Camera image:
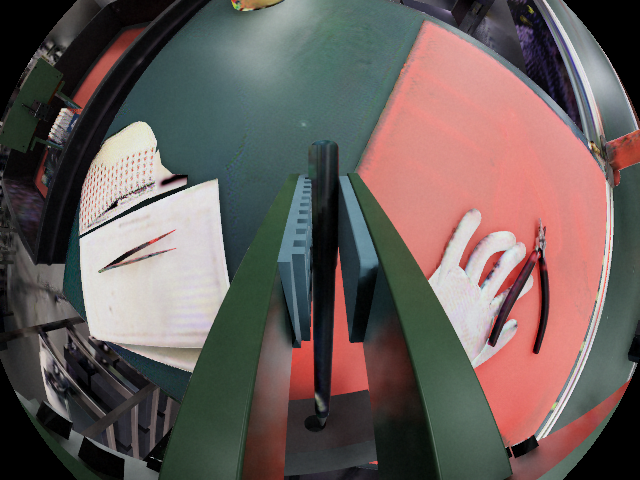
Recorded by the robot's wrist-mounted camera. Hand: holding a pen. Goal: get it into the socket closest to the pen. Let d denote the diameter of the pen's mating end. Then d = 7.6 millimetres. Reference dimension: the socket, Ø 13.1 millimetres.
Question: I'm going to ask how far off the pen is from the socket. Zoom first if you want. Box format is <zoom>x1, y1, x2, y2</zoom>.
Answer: <zoom>270, 360, 370, 460</zoom>
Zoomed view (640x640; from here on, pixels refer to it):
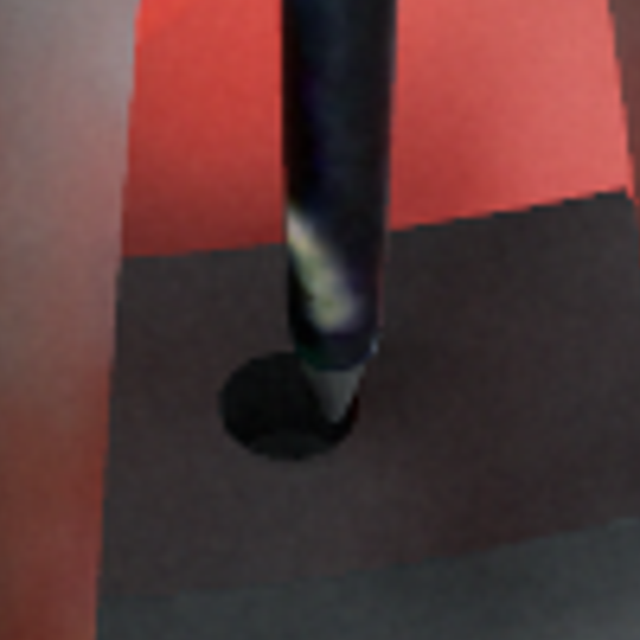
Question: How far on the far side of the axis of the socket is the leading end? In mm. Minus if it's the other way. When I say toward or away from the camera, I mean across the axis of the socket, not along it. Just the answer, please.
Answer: -2.8
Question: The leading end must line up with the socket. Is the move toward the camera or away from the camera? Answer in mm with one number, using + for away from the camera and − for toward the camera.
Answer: 2.8
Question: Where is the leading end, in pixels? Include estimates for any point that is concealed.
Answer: [333, 415]
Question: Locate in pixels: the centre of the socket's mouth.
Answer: [288, 404]
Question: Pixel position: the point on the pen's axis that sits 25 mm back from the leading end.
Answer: [335, 268]
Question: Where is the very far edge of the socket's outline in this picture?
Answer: [289, 351]
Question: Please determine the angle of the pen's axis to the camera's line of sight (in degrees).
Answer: 30°
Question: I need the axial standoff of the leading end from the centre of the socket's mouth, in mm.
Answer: 2.7 mm
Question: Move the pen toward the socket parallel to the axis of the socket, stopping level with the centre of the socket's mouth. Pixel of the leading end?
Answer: [333, 428]
